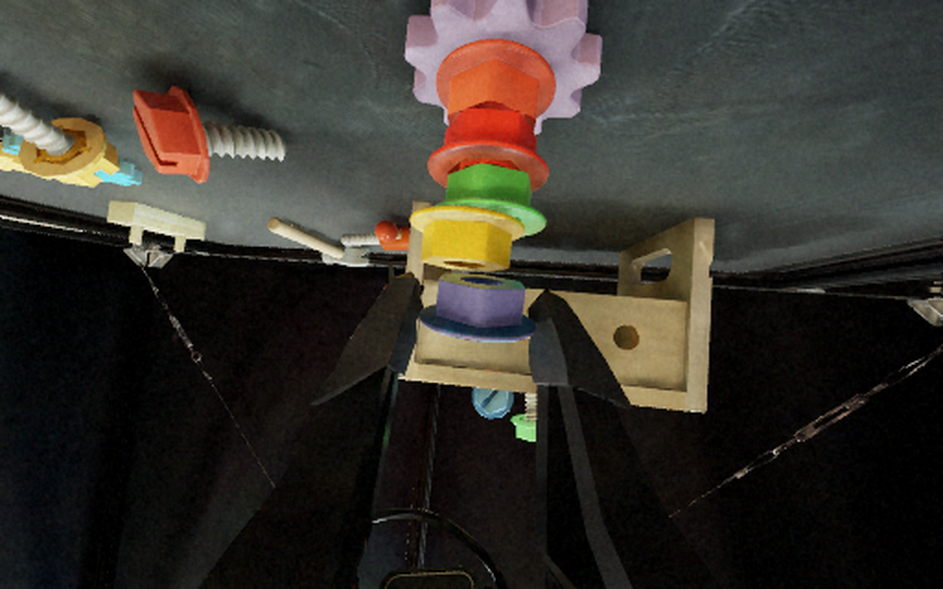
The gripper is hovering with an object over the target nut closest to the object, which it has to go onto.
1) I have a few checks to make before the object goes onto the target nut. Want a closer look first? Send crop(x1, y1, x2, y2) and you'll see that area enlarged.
crop(330, 170, 590, 430)
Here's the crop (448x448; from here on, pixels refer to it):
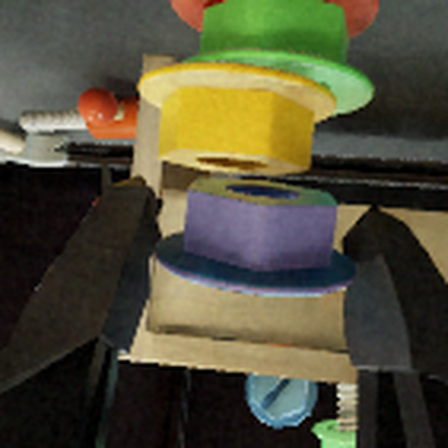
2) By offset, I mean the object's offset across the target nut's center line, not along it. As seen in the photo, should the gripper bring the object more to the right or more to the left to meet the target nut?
It should bring it more to the left.
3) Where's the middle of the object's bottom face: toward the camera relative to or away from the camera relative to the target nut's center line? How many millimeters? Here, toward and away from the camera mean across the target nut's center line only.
Can't tell exactly from this view: probably between 16.0 mm toward and 1.0 mm away. I'd look again from closer, or from another side.
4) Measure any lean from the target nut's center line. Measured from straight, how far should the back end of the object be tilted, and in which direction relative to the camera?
13.9°, toward the camera
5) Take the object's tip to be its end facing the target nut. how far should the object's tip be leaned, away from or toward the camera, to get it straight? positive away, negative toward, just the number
+13.9°
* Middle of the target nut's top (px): (232, 164)
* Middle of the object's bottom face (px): (262, 190)
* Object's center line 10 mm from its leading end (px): (256, 247)
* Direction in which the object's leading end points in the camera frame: [0.11, -0.97, -0.20]
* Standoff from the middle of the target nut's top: 4.4 mm
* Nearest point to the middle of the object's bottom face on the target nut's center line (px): (229, 189)
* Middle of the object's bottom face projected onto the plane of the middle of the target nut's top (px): (265, 164)
